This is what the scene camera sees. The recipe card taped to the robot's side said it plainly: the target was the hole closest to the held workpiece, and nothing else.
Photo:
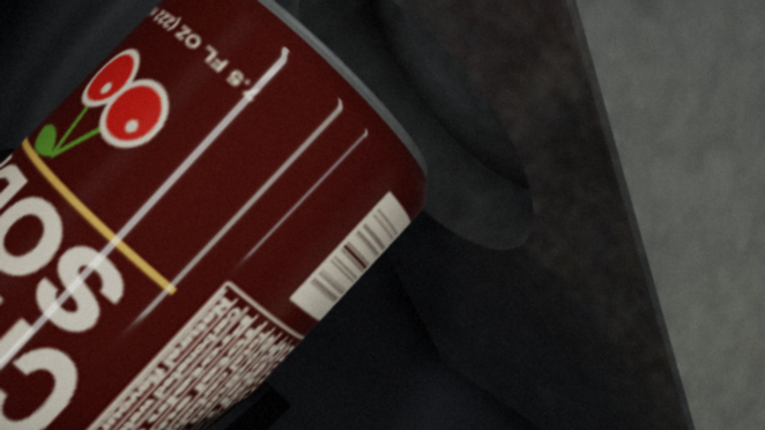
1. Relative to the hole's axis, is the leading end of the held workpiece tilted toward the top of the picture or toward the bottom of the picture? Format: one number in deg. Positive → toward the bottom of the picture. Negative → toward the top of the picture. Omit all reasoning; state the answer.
-8

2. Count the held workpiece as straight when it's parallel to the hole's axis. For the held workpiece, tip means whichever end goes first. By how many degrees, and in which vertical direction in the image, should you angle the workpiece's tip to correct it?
8° down

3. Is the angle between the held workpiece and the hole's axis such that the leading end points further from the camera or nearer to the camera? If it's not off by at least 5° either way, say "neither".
Nearer

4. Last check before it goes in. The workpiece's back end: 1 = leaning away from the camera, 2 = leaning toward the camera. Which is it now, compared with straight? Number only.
1

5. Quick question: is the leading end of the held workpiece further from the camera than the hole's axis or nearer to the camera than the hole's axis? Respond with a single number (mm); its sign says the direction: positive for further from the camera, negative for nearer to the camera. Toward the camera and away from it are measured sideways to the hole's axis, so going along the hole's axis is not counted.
+3

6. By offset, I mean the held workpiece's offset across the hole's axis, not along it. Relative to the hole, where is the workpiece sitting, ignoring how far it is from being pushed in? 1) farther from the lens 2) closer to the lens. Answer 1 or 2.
1

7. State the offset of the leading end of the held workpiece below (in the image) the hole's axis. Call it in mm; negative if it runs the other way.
-15

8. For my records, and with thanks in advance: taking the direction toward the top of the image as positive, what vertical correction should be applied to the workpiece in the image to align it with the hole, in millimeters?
-15 mm
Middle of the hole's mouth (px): (410, 121)
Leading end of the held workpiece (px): (327, 77)
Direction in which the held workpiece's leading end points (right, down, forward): [0.67, -0.73, 0.10]
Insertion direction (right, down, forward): [0.71, -0.63, 0.32]
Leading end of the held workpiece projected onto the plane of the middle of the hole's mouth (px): (352, 57)
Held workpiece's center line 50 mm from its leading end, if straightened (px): (101, 251)
